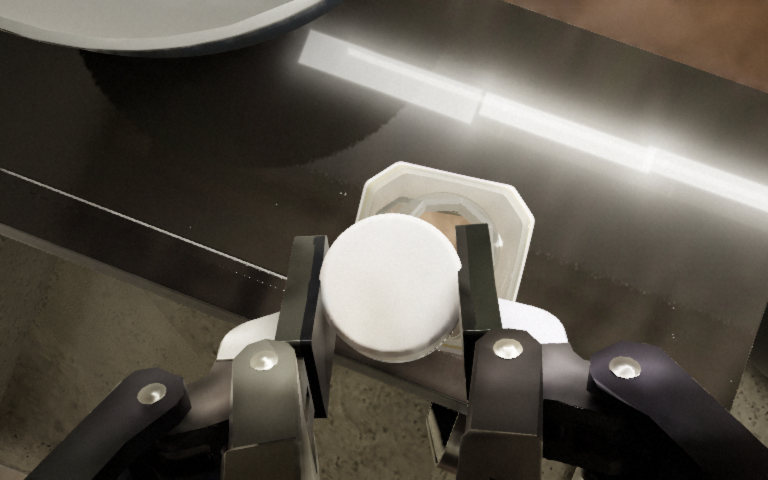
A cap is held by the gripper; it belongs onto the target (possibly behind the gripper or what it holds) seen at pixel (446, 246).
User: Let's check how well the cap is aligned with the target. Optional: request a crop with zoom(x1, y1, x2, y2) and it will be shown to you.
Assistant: zoom(230, 100, 610, 480)
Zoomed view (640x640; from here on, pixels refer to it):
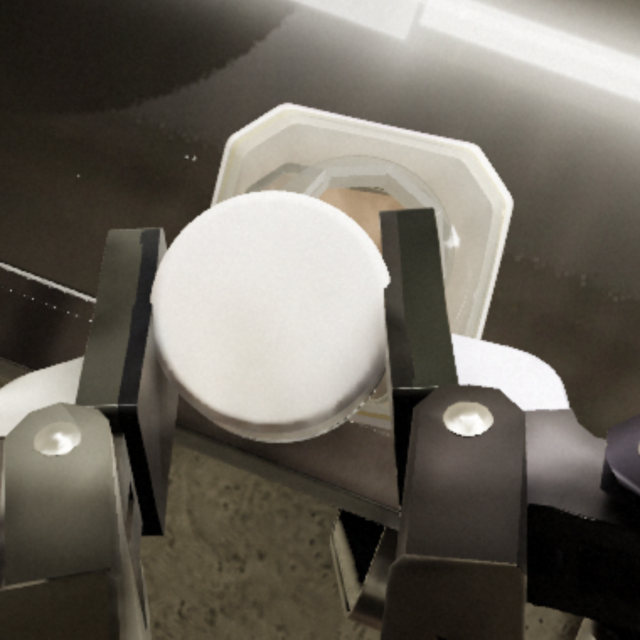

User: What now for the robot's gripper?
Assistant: Tilt the cap's top 3.4° right and 5.1° down in the image, pivoting on its bottom. Move the cap 12.7 mm right and 12.5 mm up in the image. Then guide it straight on.
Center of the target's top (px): [363, 246]
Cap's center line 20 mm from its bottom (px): [270, 313]
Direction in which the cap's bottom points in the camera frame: [0.08, 0.16, 0.98]

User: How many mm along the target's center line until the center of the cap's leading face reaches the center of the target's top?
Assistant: Unclear from nearly end-on: about 12 to 32 mm. A side view would settle it.
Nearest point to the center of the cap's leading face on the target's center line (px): [371, 238]
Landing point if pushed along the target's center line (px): [281, 328]
